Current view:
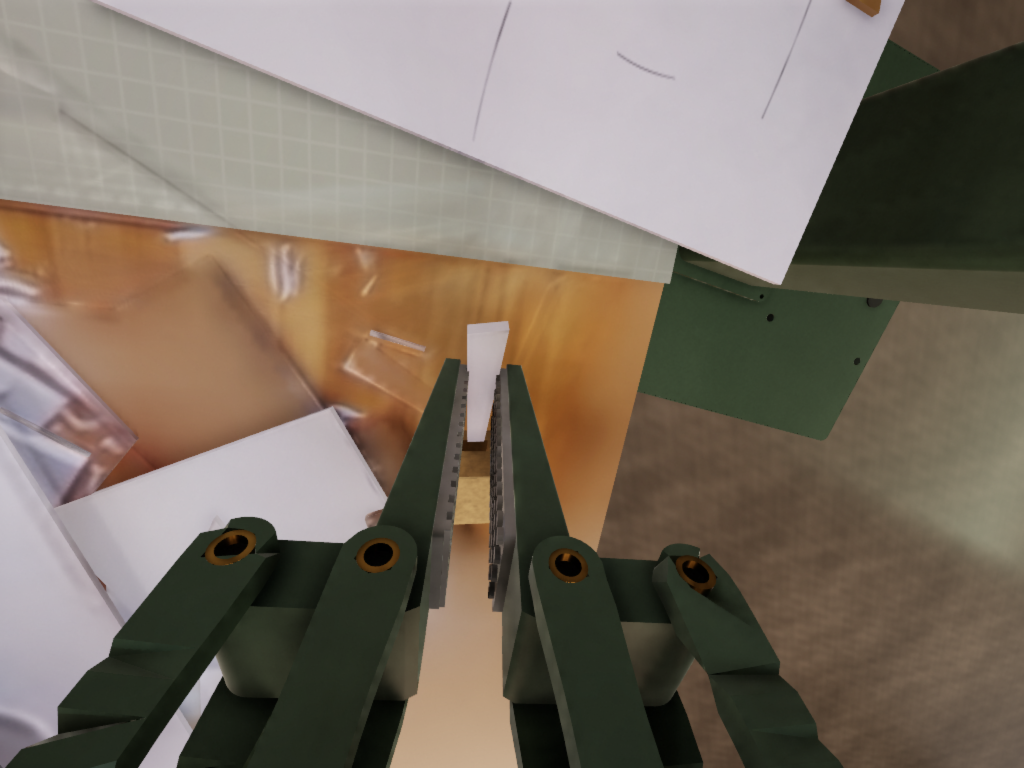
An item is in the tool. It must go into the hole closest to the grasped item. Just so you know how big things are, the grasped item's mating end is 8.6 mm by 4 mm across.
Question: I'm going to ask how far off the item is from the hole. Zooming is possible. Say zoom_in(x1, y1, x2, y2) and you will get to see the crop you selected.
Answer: zoom_in(400, 350, 520, 470)
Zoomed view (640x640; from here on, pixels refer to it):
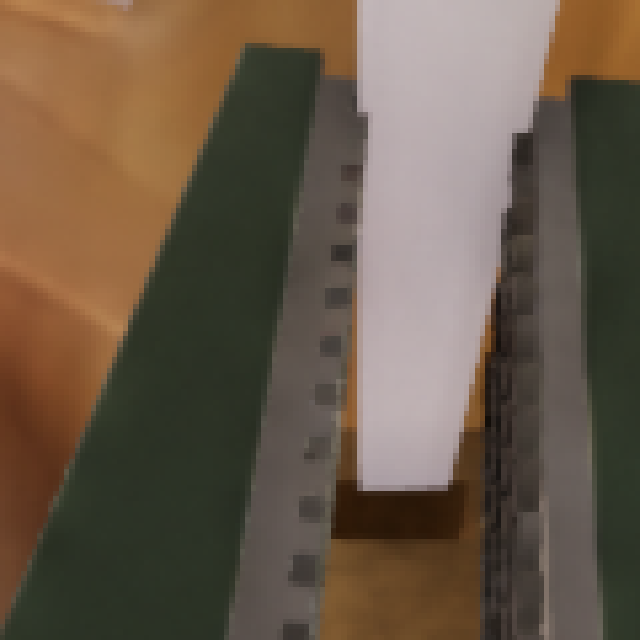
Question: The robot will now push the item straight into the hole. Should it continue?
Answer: No. Tilt the item's rear end 11° away from the camera, pivoting on its leading end. Then push it straight in.
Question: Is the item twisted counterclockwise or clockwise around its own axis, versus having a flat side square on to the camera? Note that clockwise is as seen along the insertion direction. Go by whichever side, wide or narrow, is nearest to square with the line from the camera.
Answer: counterclockwise
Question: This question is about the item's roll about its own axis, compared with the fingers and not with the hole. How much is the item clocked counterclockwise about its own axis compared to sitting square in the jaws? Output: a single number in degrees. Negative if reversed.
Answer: 5
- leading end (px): (403, 468)
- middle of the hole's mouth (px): (399, 510)
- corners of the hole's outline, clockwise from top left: (326, 481), (467, 480), (474, 540), (329, 541)
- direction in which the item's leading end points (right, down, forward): [-0.12, 0.66, 0.74]
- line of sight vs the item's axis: 34°
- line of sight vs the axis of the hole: 44°
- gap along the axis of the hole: 4.7 mm
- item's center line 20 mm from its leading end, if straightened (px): (427, 254)
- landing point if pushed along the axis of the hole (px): (398, 513)
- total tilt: 11°
